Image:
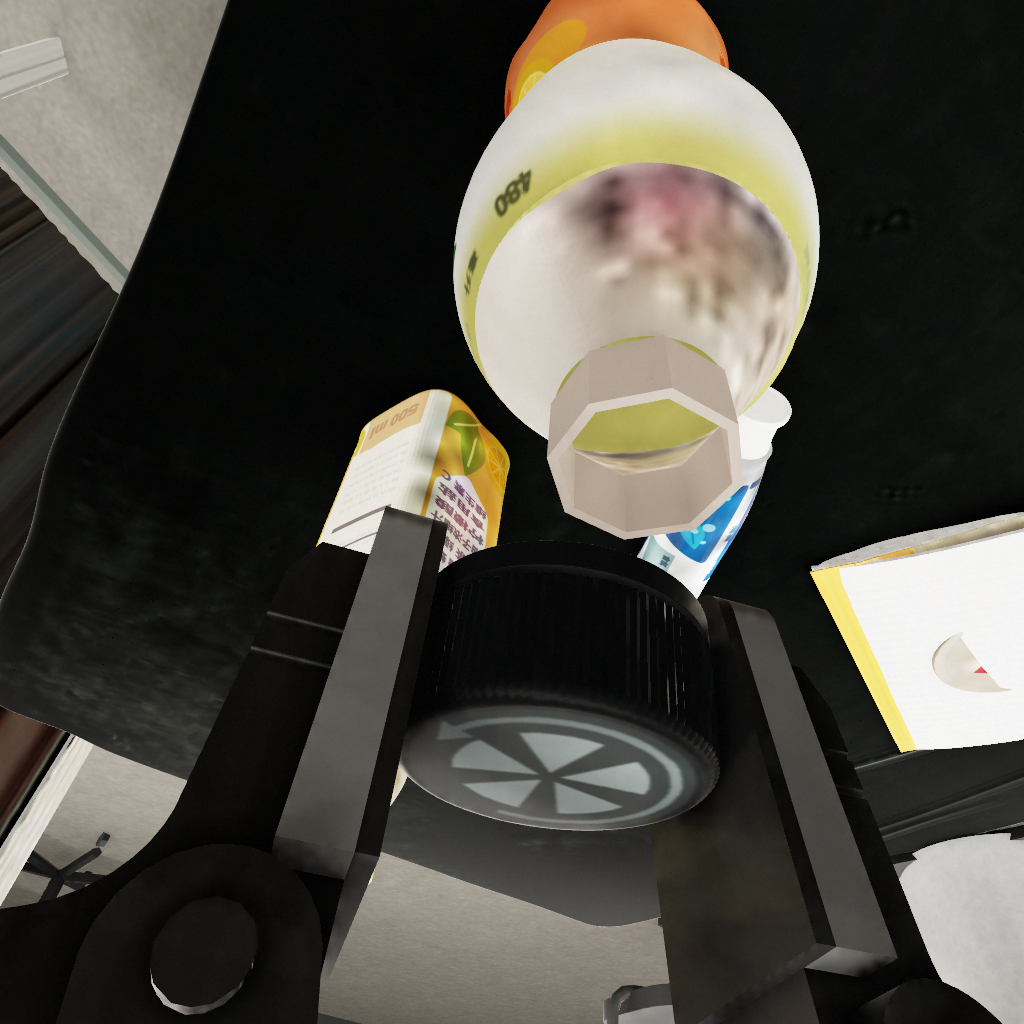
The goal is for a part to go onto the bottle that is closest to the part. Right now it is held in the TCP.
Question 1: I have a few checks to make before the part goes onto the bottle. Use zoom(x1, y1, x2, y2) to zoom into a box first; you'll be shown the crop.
zoom(220, 240, 840, 860)
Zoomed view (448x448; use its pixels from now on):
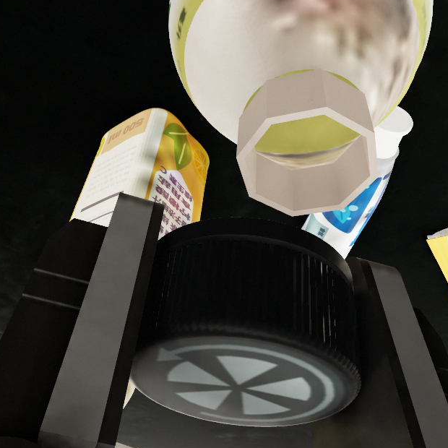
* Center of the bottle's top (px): (307, 167)
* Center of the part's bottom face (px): (245, 283)
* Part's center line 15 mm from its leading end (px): (238, 379)
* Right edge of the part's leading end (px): (352, 287)
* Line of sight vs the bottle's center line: 40°
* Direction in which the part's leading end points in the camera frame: [0.11, -0.73, 0.67]
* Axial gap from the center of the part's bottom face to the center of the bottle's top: 23.7 mm
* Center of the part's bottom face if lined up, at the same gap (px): (316, 271)

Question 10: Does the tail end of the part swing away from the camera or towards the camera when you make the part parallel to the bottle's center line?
Towards

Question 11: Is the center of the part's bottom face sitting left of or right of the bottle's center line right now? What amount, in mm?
Left, 10.5 mm

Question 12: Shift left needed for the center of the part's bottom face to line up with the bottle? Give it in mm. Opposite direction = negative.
-10.5

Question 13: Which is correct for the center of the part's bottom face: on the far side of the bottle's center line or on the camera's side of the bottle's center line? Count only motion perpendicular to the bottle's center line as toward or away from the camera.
Far side

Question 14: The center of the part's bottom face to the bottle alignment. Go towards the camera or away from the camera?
Towards
